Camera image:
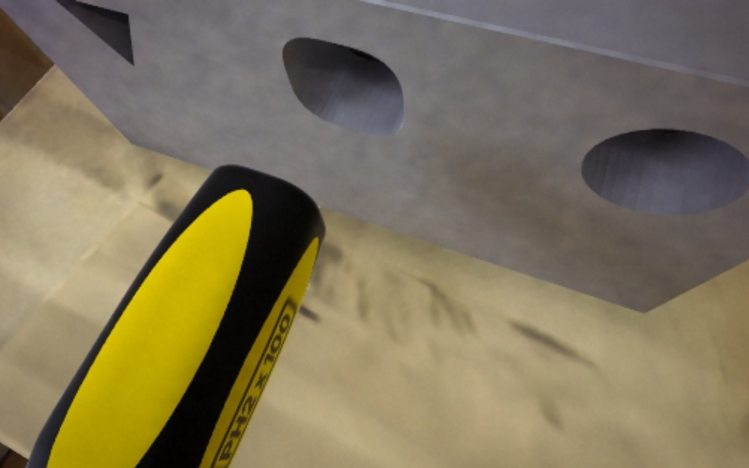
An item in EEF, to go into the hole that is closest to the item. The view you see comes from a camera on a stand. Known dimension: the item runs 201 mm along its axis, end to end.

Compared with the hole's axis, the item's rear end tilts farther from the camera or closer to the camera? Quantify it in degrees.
0°

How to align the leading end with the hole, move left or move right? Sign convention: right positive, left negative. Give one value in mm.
3

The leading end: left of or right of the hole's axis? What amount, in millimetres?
Left, 3 mm

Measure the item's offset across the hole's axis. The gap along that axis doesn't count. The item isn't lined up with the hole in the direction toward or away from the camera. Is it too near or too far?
Too near

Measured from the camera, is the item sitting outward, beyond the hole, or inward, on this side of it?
Inward
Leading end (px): [278, 191]
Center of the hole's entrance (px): [344, 91]
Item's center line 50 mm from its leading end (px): [143, 447]
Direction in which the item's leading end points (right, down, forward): [0.38, -0.87, 0.33]
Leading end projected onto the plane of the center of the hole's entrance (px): [336, 80]
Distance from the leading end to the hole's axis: 3 mm
